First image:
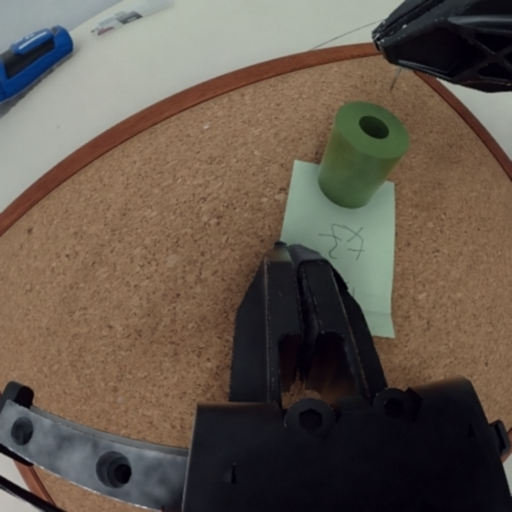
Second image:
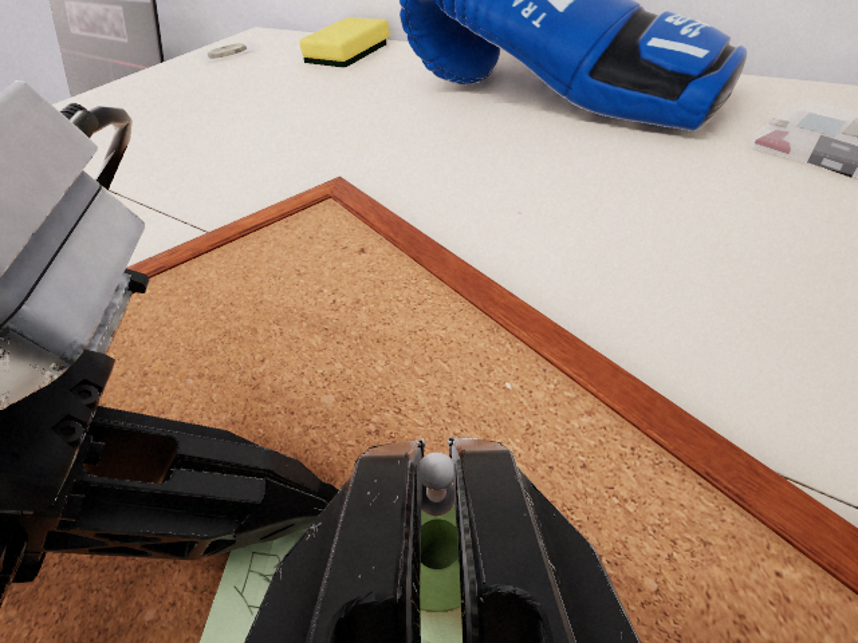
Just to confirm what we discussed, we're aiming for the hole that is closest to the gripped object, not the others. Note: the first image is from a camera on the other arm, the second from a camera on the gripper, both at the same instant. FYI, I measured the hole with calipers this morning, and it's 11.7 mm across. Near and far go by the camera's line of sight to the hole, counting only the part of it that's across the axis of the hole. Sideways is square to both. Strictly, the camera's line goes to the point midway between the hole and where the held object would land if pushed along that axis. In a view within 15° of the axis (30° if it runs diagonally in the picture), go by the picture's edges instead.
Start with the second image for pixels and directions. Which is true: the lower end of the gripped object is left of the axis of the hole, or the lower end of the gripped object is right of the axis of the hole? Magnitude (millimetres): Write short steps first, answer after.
Lower end at (435, 517), hole at (437, 543)
Gap along the axis ≈ 15.9 mm
Pushed straight in, it lands at (440, 544)
Its miss has a component of 3.0 px right
Scale that way ≈ 4.16 px/mm
Offset = 3.0 / 4.16 = 0.7 mm
Answer: 0.7 mm right
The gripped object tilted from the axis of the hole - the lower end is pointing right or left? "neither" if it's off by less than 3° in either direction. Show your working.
Lower end at (435, 517)
20 mm back along its center line: (436, 477)
If it were straight, that would be at (426, 474)
The difference has a component of 9.2 px right
At about 5.4 px/mm, that's 9.2 / 5.4 = 1.7 mm
Its tail end leans asin(1.7 / 20) = 5° that way, so its lower end points left
Answer: left
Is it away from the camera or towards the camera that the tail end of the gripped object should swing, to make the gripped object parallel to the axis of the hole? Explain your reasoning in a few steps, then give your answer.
Lower end at (435, 517)
20 mm back along its center line: (436, 477)
If it were straight, that would be at (426, 474)
The difference has a component of 4.8 px towards the camera
At about 5.07 px/mm, that's 4.8 / 5.07 = 0.9 mm
Its tail end leans asin(0.9 / 20) = 3° that way, so its lower end points away from the camera
Answer: away
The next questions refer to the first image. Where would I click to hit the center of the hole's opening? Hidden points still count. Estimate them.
(374, 126)
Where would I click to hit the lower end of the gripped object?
(389, 93)
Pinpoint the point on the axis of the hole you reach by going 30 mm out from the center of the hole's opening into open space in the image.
(404, 59)
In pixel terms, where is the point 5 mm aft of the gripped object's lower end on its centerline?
(394, 80)
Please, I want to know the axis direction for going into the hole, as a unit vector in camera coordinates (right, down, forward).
[0.03, 0.28, 0.96]
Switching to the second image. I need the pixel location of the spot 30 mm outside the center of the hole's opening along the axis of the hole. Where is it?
(425, 488)
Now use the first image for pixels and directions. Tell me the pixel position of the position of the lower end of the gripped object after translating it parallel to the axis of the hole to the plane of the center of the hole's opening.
(374, 125)
